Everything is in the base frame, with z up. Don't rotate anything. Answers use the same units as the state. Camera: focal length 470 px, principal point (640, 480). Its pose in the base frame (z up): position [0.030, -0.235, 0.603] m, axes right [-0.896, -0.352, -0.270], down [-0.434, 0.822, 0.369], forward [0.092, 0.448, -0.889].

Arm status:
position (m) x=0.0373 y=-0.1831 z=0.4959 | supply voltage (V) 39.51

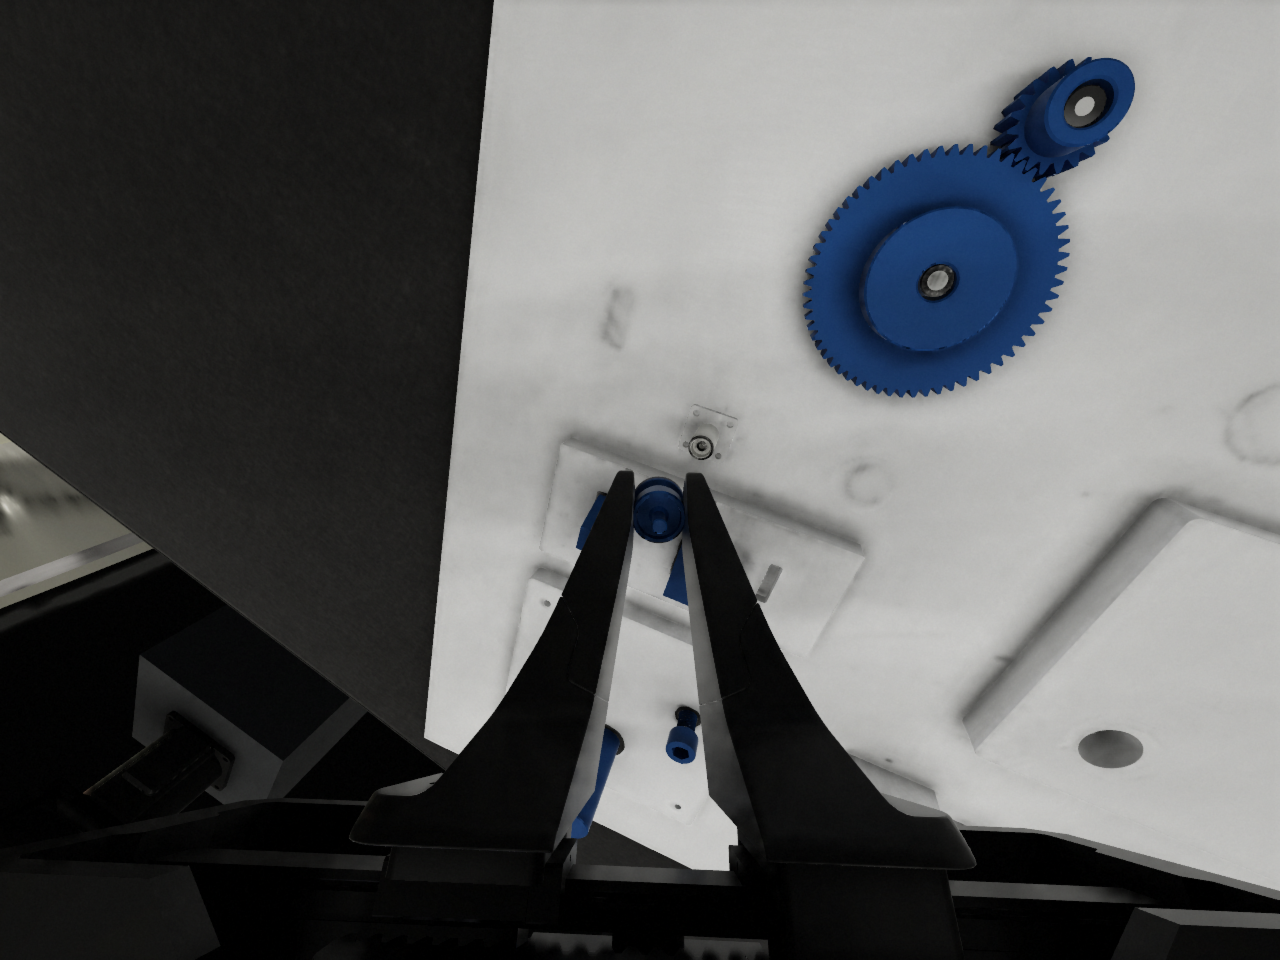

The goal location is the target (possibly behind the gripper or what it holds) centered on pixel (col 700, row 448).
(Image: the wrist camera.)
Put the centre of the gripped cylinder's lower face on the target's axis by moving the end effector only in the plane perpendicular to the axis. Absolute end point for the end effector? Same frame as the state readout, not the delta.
x=0.0334 y=-0.1904 z=0.4959
